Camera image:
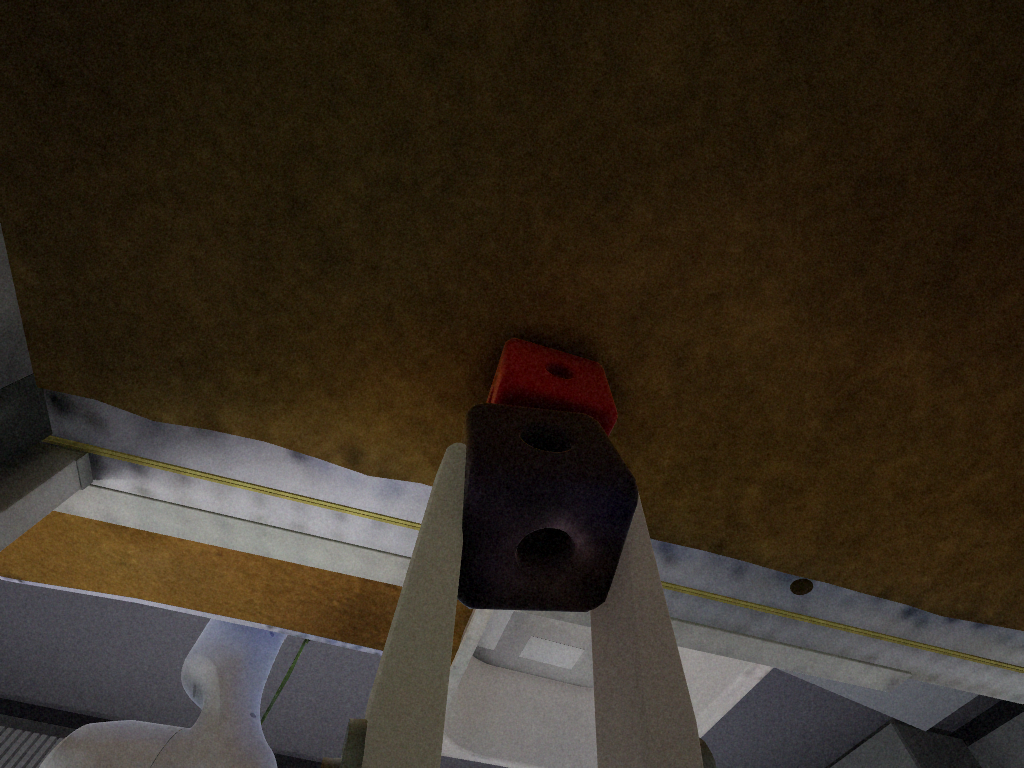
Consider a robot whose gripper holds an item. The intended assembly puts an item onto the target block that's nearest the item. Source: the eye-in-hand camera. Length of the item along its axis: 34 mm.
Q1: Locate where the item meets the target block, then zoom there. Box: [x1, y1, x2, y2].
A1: [390, 340, 680, 630]
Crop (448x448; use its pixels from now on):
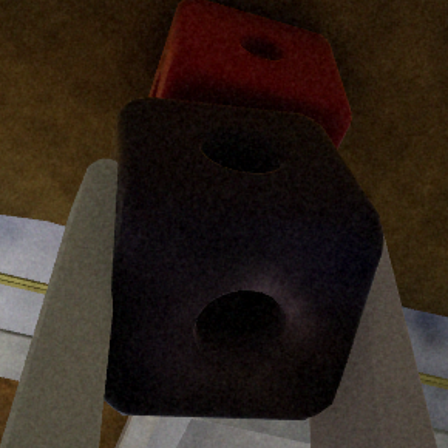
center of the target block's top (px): (234, 167)
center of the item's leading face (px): (203, 188)
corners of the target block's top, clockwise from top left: (173, 68), (353, 119), (288, 253), (127, 211)
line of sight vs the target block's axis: 36.1 degrees
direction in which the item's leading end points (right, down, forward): [-0.12, -0.38, 0.92]
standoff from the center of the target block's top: 5.1 mm
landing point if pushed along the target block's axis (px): (204, 170)
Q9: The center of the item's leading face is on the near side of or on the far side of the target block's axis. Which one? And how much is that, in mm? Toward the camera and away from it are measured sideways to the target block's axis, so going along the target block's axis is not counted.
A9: far side, 0.8 mm
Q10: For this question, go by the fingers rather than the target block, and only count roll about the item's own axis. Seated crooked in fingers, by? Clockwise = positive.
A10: -5.3°
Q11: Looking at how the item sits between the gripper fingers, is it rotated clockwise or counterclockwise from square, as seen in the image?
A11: Counterclockwise
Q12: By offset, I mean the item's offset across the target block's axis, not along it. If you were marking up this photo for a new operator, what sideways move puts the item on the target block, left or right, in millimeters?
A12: Right, 5.5 mm
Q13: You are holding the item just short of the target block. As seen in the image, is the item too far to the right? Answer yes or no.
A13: No
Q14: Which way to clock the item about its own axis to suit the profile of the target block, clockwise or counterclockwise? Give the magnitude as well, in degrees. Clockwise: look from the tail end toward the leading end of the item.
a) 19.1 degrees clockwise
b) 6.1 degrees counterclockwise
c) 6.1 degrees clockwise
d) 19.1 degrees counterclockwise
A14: c
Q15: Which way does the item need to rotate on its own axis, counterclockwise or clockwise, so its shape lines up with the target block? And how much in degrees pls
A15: clockwise, 6.1 degrees
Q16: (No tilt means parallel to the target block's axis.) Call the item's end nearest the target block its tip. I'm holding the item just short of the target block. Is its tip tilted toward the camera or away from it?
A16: Away from the camera.
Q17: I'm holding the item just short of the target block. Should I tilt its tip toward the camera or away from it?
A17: Toward the camera.
